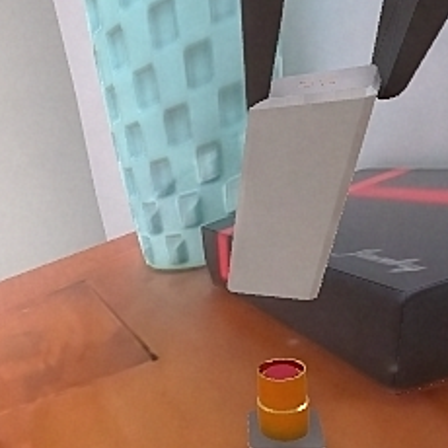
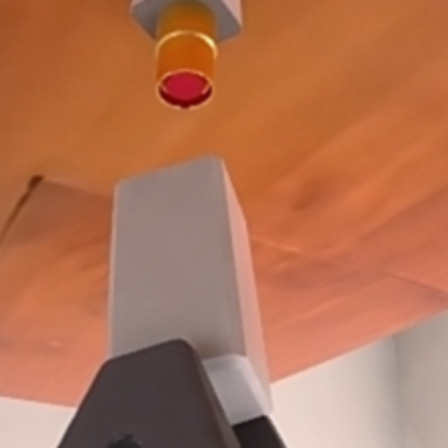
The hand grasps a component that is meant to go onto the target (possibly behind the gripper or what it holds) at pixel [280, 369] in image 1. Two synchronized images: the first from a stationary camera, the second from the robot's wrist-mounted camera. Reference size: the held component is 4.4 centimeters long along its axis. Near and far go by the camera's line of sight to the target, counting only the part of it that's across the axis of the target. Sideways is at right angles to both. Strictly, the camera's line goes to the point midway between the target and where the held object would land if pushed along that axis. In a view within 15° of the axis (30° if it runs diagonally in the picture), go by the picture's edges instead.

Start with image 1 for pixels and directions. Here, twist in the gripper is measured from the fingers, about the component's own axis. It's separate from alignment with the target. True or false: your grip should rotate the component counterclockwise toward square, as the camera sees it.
True
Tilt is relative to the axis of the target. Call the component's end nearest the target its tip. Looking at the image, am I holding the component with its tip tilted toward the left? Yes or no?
Yes
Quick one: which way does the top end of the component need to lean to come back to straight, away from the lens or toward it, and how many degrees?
Away from the lens, 10°
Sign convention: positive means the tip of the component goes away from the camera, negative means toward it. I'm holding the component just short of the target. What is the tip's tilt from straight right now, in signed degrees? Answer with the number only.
10
